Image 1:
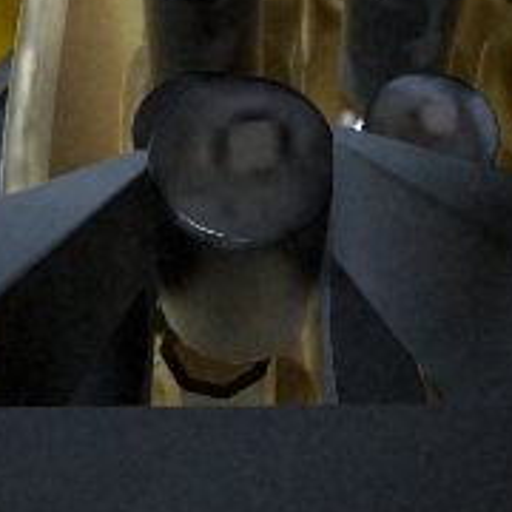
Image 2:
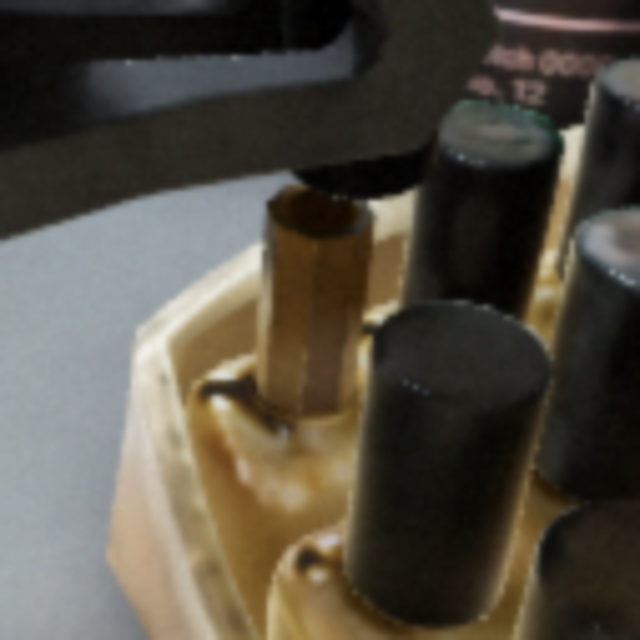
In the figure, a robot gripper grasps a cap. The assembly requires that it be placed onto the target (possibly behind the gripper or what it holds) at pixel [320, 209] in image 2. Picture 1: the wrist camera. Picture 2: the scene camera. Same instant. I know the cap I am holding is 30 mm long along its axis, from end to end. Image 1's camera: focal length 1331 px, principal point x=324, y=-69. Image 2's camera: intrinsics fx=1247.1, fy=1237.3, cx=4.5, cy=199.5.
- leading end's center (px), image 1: x=238, y=286
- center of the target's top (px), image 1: x=217, y=342
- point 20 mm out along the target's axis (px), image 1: x=212, y=251
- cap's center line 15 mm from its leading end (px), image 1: x=241, y=226
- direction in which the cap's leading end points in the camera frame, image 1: [-0.06, 0.58, 0.81]
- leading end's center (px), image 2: x=359, y=161
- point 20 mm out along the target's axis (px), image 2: x=335, y=46
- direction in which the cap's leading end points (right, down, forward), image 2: [0.13, 0.81, 0.57]
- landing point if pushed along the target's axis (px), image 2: x=354, y=213
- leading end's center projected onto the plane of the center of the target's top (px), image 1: x=239, y=315
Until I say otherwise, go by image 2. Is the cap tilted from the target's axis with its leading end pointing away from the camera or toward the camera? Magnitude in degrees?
4.0 deg away
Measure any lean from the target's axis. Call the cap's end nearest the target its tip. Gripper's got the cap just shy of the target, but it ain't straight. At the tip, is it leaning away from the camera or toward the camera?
Away
